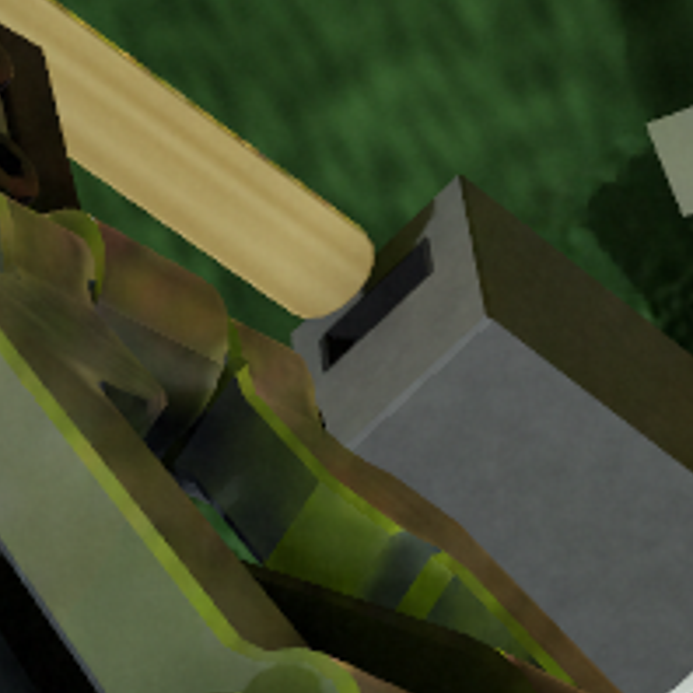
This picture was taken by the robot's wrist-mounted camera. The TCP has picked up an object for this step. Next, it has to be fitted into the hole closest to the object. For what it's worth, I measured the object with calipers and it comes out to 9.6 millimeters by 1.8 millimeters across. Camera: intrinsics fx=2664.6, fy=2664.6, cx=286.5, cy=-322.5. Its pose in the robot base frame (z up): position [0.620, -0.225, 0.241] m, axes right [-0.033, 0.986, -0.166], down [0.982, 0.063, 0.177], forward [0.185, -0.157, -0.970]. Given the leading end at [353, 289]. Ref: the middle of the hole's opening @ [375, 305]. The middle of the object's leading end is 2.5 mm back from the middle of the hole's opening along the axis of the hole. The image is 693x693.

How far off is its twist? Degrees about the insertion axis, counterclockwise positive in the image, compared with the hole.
+13.4
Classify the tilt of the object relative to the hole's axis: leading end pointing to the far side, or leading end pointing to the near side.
far side
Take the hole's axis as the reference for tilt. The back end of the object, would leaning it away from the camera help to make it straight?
Yes
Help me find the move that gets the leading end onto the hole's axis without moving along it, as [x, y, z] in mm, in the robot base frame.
[-0.1, 0.2, 0.3]
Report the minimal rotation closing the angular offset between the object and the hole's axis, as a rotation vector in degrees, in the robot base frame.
[12, -9, 5]
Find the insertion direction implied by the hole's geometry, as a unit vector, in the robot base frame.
[0.63, 0.72, -0.28]
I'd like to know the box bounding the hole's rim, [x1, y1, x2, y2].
[325, 243, 427, 367]
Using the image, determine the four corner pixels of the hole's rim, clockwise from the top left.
[325, 334], [422, 243], [427, 275], [328, 367]
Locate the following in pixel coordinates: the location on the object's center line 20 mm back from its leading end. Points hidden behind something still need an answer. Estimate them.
[210, 185]
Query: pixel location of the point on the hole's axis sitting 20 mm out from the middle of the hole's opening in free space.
[210, 179]
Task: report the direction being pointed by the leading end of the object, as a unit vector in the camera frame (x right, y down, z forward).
[0.63, 0.57, 0.53]
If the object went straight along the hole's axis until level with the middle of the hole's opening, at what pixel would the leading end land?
[373, 304]
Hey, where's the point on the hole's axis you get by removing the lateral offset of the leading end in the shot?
[355, 289]
